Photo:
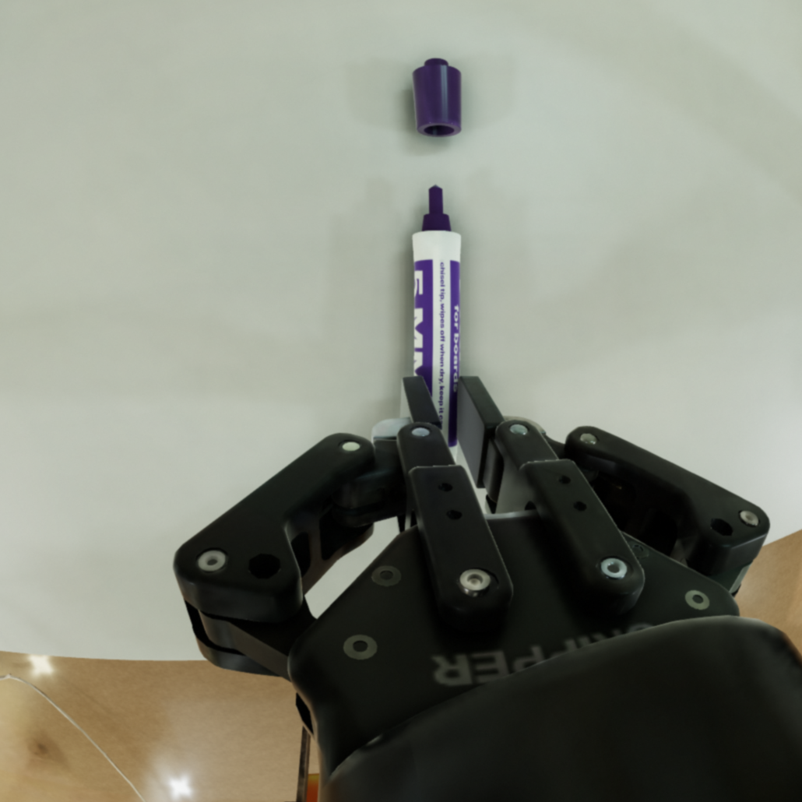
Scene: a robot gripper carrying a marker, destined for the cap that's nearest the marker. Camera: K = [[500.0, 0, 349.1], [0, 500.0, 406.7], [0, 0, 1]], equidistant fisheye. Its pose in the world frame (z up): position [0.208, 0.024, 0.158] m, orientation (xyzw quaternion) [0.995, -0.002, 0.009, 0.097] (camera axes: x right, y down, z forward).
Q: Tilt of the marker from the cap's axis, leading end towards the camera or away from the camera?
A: away
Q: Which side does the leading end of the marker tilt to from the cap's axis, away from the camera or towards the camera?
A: away
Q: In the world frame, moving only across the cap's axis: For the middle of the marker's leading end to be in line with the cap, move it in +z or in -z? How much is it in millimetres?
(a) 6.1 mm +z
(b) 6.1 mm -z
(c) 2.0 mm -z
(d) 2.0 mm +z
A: c
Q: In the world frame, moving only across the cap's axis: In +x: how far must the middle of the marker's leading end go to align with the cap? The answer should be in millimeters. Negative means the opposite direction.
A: +2.2
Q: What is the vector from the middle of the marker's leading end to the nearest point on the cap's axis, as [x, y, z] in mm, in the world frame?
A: [2.2, 0.0, -2.0]
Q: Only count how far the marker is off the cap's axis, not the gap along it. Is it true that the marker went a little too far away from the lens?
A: No
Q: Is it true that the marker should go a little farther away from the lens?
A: Yes
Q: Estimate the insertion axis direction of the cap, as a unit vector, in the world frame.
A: [0.00, 1.00, 0.01]
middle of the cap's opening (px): (439, 130)
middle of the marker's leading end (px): (435, 184)
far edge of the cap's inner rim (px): (439, 135)
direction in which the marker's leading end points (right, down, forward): [0.00, -0.99, -0.14]
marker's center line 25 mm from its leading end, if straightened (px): (436, 252)
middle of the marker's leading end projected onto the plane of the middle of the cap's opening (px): (433, 128)
